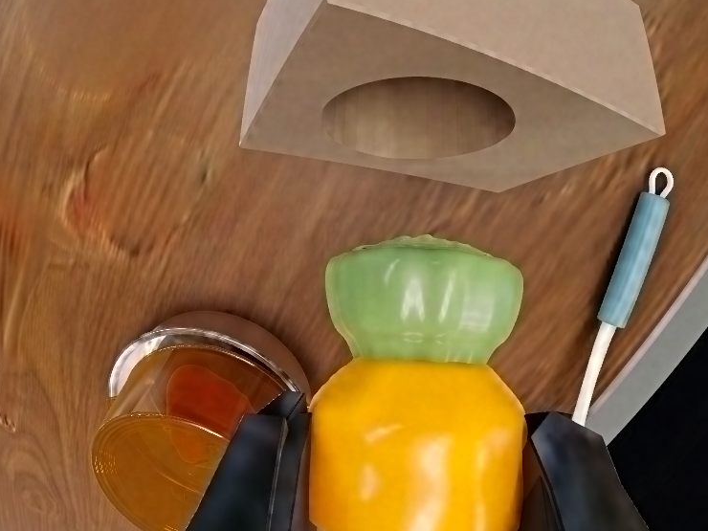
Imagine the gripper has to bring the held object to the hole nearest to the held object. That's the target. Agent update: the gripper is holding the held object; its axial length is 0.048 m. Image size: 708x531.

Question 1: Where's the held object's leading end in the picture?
[430, 241]

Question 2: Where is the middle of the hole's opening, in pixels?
[417, 125]

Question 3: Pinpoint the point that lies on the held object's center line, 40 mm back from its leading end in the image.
[413, 476]

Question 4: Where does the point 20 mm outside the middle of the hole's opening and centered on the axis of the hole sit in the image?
[417, 224]

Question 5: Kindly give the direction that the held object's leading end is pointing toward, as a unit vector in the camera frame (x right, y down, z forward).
[0.07, -0.99, 0.11]

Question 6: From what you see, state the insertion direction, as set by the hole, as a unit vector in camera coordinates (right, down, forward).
[0.01, -1.00, 0.10]

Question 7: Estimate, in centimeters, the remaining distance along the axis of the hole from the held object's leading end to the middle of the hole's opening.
2.47 cm

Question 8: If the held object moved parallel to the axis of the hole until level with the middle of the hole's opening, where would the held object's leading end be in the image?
[430, 110]

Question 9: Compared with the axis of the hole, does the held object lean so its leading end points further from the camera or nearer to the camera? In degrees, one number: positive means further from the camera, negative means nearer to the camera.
+0.9

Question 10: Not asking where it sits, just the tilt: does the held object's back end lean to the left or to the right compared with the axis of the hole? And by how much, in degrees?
Left, 3.9°

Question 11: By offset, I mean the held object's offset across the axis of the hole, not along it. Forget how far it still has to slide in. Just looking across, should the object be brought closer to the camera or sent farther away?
farther away

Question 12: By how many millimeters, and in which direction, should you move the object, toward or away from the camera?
6.9 mm away from the camera

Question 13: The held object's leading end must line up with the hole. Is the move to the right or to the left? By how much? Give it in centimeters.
Left, 0.24 cm

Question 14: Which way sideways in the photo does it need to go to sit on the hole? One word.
left
